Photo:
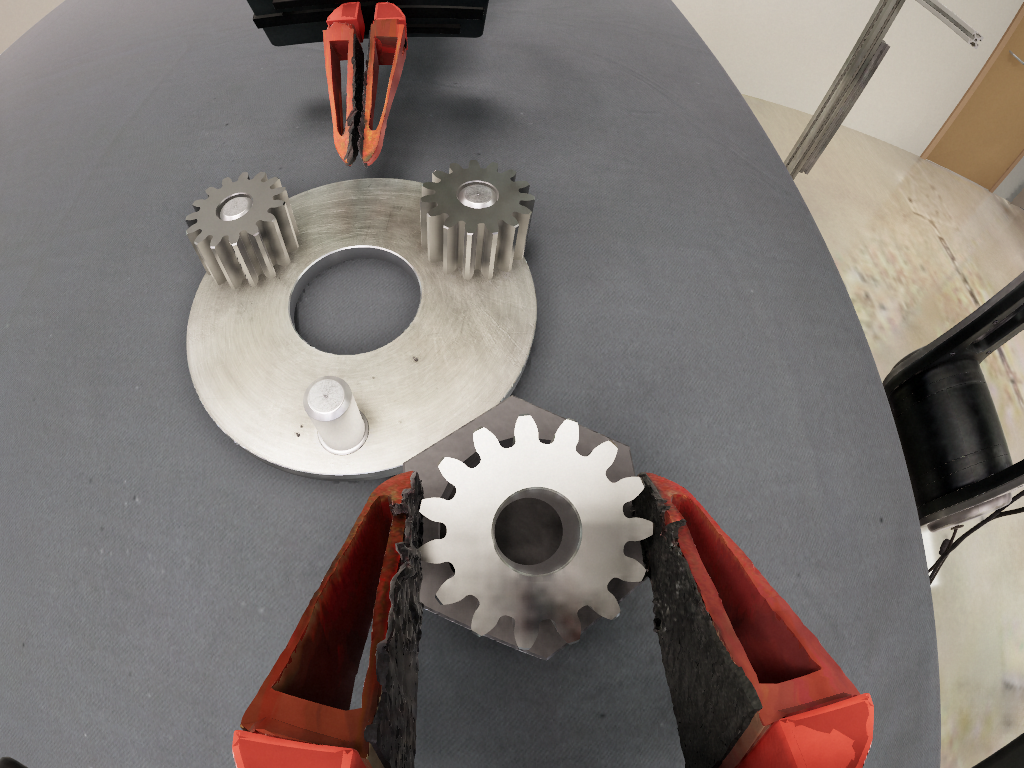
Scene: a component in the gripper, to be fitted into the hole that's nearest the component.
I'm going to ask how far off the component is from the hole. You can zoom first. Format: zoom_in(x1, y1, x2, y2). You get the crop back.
zoom_in(370, 390, 700, 720)
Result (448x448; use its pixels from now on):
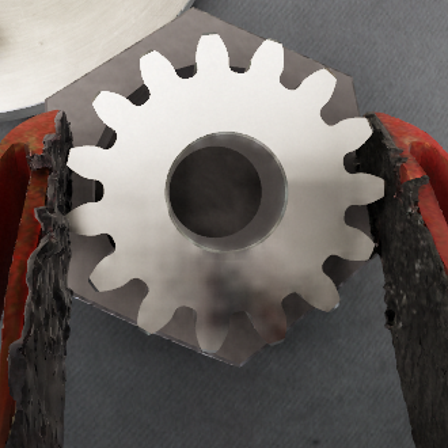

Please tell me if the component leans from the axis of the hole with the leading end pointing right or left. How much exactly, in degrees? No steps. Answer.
Right, 5°

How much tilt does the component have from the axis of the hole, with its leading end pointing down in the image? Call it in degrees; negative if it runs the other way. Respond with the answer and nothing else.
-11

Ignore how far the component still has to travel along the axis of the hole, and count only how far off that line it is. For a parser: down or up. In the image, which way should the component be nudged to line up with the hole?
up

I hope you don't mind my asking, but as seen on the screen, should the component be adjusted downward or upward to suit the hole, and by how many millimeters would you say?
Upward, 4.5 mm
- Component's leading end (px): (215, 191)
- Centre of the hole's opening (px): (215, 177)
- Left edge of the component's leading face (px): (85, 187)
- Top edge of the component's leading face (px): (215, 65)
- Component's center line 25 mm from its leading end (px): (226, 192)
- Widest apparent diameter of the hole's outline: 244 px
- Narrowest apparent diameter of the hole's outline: 234 px
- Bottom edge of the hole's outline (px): (216, 300)
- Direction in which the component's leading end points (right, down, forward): [-0.03, 0.28, 0.96]

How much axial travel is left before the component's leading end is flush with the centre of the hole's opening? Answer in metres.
Unclear from nearly end-on: about 0.0010 to 0.0140 m. A look from the side would help.
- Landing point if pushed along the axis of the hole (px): (207, 202)
